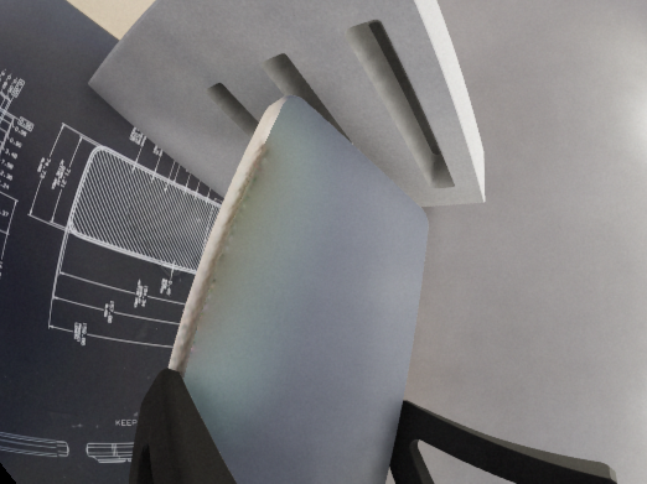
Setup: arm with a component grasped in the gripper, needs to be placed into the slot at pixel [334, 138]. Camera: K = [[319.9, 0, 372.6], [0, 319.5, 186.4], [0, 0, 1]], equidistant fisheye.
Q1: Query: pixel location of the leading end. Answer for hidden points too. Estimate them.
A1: (365, 165)
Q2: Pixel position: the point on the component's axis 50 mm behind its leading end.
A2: (330, 314)
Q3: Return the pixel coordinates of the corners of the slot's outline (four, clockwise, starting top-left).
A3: (258, 63), (284, 52), (389, 192), (367, 194)
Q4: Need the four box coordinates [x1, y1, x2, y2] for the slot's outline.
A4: [258, 52, 389, 194]
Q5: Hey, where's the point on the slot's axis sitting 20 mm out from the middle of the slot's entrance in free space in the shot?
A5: (321, 183)
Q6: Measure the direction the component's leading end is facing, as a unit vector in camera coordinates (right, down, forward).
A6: [0.18, -0.84, 0.51]
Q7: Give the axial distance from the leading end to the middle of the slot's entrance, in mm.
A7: 12.3 mm
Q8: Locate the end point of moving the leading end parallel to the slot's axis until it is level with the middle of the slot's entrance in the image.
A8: (371, 137)
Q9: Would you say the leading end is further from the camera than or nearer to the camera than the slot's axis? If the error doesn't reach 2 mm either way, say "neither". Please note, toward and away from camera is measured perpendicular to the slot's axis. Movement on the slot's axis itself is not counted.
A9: Nearer
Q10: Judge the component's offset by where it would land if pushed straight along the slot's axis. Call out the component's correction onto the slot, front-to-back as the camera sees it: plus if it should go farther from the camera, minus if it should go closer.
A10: +6.2 mm
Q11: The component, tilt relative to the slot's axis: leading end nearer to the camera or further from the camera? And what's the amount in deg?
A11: Further, 0.1°
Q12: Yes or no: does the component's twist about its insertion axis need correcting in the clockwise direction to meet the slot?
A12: Yes
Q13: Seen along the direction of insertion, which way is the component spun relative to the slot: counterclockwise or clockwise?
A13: It's spun counterclockwise.
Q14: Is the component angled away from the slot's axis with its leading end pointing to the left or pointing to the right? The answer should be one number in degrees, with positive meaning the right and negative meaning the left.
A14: 0.8
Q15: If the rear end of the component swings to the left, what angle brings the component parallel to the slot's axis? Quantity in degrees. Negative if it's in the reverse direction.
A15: -0.8
